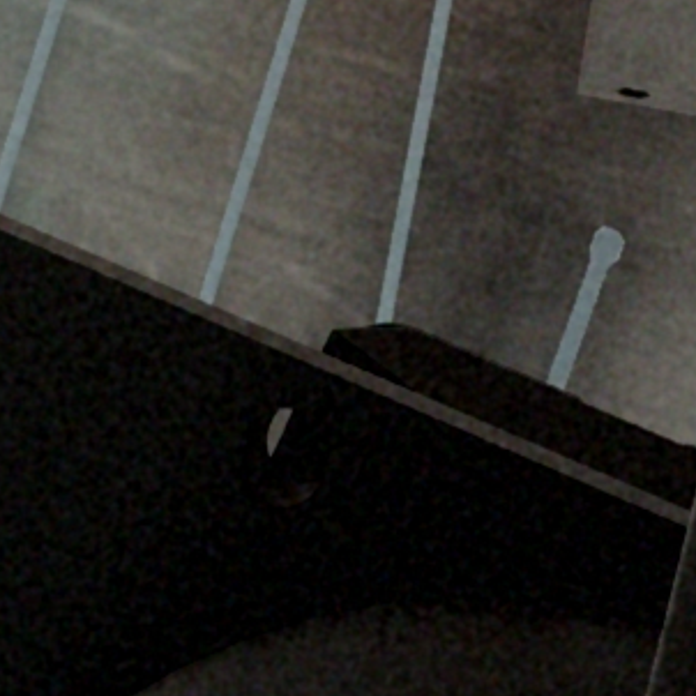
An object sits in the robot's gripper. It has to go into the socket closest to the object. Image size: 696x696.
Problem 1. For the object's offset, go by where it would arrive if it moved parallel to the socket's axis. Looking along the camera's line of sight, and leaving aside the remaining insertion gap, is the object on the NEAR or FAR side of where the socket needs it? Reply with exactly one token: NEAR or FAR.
FAR
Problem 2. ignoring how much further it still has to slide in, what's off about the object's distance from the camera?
it's too far
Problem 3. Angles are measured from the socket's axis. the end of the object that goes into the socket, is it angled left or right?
right
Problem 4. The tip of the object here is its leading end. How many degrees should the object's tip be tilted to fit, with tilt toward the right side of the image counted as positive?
-12°
